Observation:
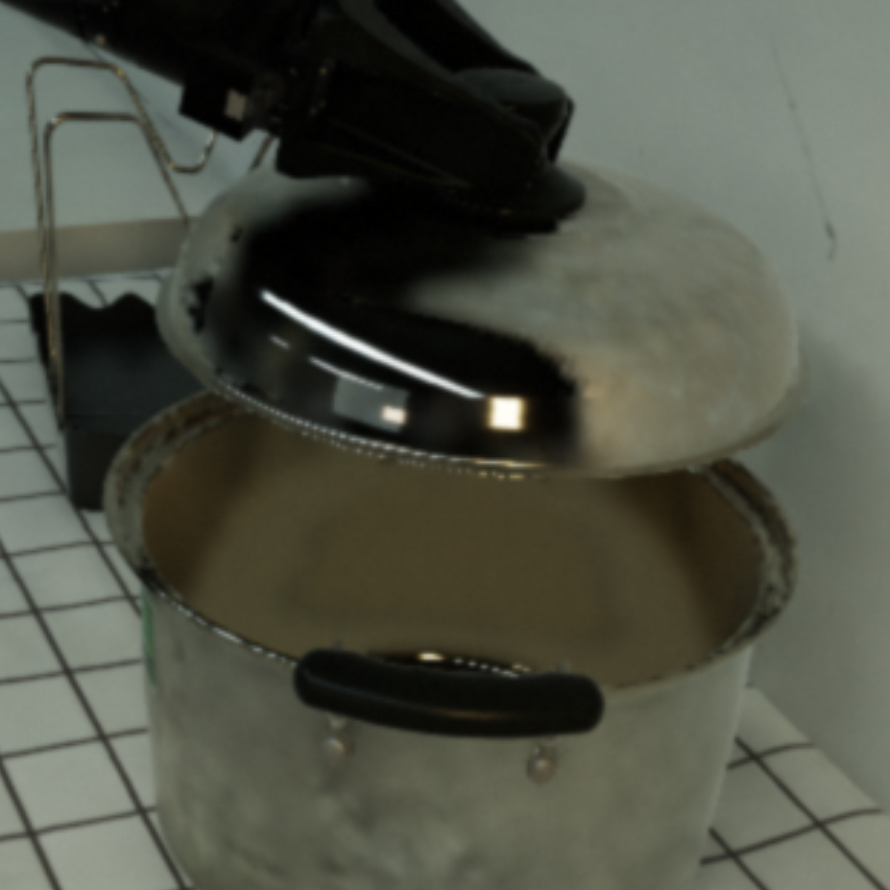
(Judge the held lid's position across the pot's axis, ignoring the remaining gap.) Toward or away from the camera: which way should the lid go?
Toward the camera
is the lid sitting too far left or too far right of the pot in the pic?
too far right
